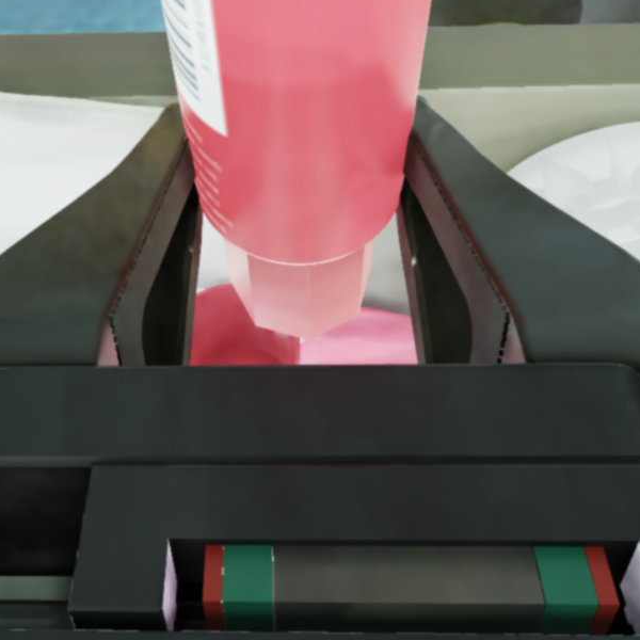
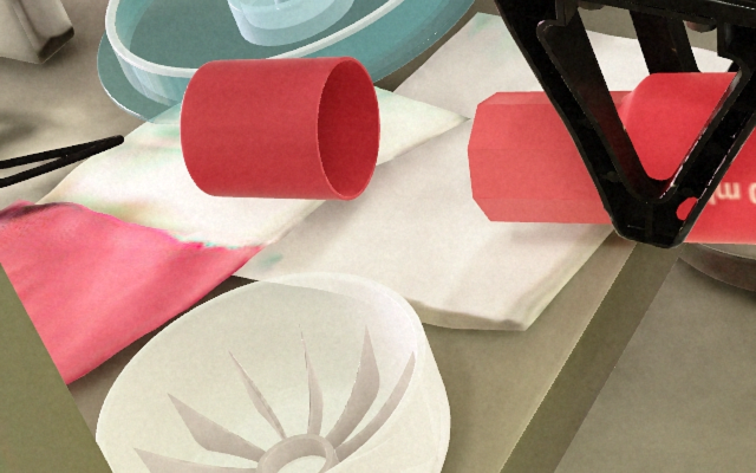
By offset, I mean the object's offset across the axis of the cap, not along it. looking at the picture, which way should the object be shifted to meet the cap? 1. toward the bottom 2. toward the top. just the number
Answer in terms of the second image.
2

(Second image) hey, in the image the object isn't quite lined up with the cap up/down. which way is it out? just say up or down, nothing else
down

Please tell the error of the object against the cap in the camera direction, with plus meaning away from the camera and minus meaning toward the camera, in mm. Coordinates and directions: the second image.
-17.2 mm

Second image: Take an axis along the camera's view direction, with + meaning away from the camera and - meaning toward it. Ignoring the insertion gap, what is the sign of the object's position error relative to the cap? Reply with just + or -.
-
